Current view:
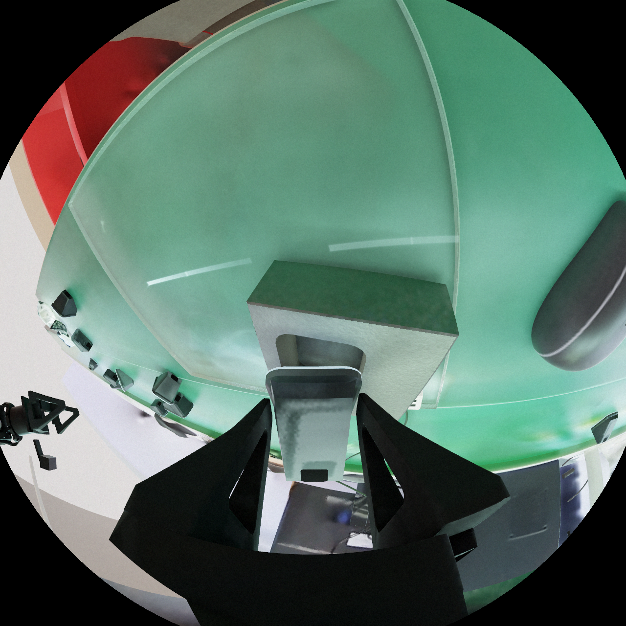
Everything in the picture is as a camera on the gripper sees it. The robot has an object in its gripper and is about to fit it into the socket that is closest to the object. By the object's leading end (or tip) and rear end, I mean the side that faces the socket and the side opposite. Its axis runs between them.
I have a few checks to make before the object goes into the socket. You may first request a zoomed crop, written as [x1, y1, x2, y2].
[190, 290, 410, 510]
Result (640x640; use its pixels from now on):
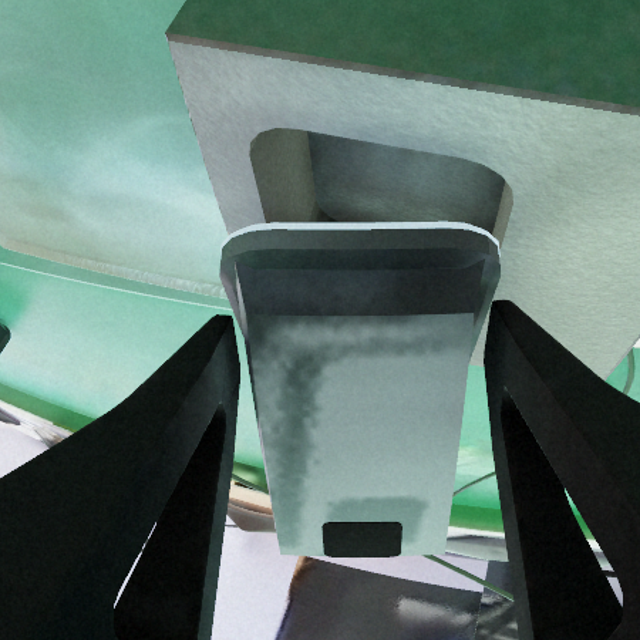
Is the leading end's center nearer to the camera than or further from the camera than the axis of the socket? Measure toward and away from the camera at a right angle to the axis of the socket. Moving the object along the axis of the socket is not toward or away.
Further
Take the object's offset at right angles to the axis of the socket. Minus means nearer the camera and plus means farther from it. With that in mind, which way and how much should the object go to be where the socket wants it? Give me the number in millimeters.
-3 mm
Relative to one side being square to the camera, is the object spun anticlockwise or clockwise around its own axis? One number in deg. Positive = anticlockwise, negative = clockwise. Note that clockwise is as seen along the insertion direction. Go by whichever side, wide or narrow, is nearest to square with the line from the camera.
0
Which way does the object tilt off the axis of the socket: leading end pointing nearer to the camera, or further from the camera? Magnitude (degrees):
Further, 2°
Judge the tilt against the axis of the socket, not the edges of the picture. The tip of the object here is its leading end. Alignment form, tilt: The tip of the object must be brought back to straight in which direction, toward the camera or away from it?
The tip must be brought back 2° toward the camera.
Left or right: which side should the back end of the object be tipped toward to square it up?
Left
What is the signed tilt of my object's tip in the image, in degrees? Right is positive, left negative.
-14°
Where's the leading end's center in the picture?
(361, 315)
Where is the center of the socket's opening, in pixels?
(378, 257)
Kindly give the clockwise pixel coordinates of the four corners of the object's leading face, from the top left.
(211, 216), (508, 214), (456, 372), (267, 373)
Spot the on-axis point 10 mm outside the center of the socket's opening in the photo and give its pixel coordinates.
(365, 302)
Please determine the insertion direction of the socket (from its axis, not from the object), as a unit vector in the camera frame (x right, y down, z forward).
[0.24, -0.68, 0.69]
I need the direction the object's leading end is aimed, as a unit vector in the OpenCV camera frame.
[0.00, -0.71, 0.71]
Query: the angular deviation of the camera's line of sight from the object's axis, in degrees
66°
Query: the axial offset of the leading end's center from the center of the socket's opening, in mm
11 mm
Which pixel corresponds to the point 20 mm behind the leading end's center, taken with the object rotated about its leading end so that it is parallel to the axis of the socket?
(333, 411)
